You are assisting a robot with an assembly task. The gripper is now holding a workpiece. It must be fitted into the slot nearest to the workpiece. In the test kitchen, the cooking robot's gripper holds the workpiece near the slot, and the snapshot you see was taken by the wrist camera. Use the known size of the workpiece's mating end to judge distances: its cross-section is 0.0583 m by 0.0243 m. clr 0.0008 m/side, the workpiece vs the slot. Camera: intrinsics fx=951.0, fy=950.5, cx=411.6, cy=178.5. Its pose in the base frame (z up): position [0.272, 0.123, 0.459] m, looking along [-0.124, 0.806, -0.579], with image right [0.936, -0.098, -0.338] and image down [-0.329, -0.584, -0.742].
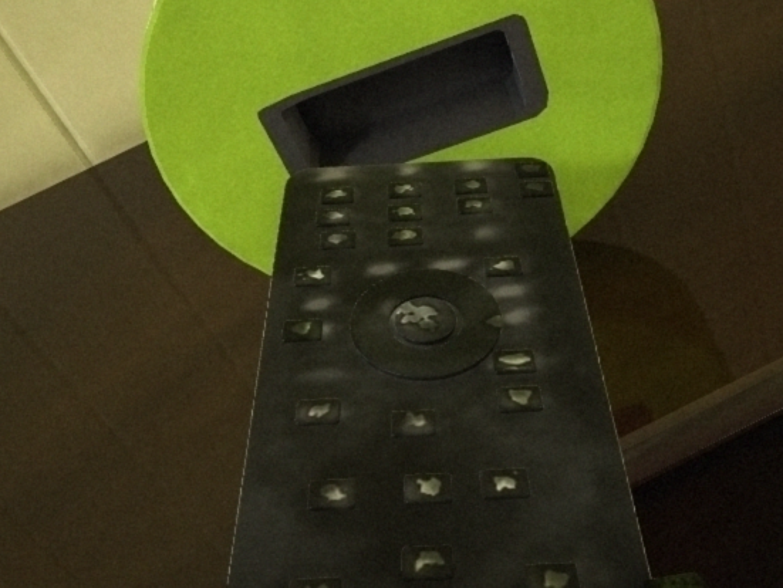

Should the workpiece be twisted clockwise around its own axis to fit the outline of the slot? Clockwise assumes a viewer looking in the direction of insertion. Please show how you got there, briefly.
Across its leading end, its midline runs from (301, 206) to (540, 193)
Matched to the slot, that would run from (310, 232) to (536, 166)
So it's rolled about 17° clockwise
Answer: No
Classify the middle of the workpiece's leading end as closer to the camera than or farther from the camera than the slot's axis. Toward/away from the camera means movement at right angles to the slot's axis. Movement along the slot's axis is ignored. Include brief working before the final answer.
Leading end at (420, 200), slot at (406, 109)
Gap along the axis ≈ 36.4 mm
Pushed straight in, it lands at (405, 114)
Its miss has a component of 4.9 px farther from the camera
Scale that way ≈ 3.3 px/mm
Offset = 4.9 / 3.3 = 1.5 mm
Answer: Farther
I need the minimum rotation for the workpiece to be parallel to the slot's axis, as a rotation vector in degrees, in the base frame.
[1, 0, 4]
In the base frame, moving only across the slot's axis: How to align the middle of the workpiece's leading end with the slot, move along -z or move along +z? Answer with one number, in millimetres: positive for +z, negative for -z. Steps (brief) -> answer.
Move right ≈ 0.5 mm, along [0.98, 0.00, -0.20]
Move farther from the camera ≈ -1.5 mm, along [-0.20, 0.00, -0.98]
z: 0.5 × -0.2 + -1.5 × -0.98 = 1.4 mm
Answer: 1.4
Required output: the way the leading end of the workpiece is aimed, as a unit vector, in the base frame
[0.08, 1.00, -0.02]
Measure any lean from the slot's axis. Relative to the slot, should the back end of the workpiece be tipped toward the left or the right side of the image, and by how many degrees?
Toward the right side, 4 degrees
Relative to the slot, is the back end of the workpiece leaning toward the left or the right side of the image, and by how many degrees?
Toward the left side, 4 degrees
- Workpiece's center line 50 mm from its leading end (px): (428, 366)
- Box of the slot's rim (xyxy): [277, 26, 531, 185]
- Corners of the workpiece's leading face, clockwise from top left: (295, 166), (541, 153), (538, 231), (307, 243)
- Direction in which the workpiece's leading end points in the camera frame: [-0.02, -0.60, 0.80]
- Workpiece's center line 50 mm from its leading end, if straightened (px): (449, 363)
